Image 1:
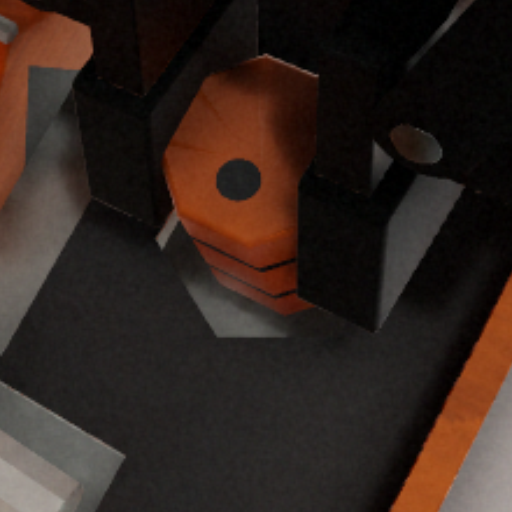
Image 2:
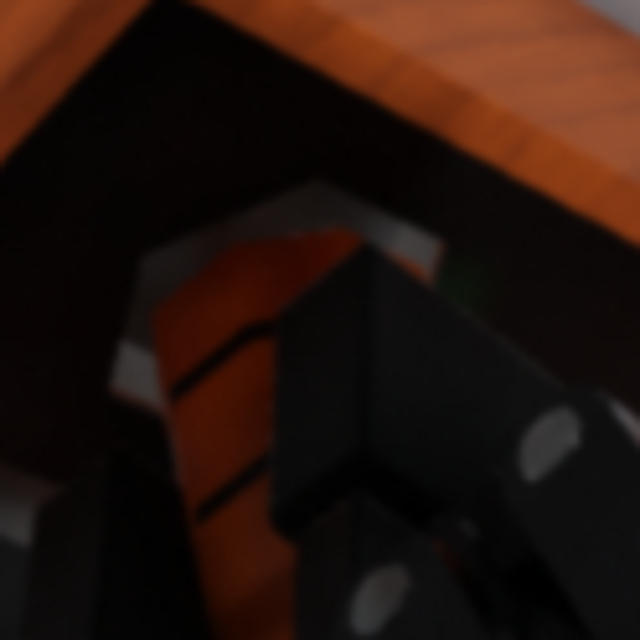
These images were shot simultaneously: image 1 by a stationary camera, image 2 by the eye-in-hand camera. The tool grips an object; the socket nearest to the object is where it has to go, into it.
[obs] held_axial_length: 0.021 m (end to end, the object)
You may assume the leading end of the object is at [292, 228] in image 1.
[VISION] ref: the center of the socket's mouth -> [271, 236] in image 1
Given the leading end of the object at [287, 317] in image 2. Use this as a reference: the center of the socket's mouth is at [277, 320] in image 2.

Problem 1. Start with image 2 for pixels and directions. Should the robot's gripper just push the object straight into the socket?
No. Swing the object's tail end 7 degrees right and 4 degrees toward the camera, pivoting on its leading end. Move the object 1.7 mm away from the camera. Then slide it straight in.
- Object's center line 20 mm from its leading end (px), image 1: [258, 151]
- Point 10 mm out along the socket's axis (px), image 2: [330, 446]
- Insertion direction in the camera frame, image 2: [-0.28, -0.66, 0.70]
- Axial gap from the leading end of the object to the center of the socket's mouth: 1.6 mm
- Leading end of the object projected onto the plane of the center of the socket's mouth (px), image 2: [279, 297]
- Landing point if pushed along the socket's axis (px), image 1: [292, 232]
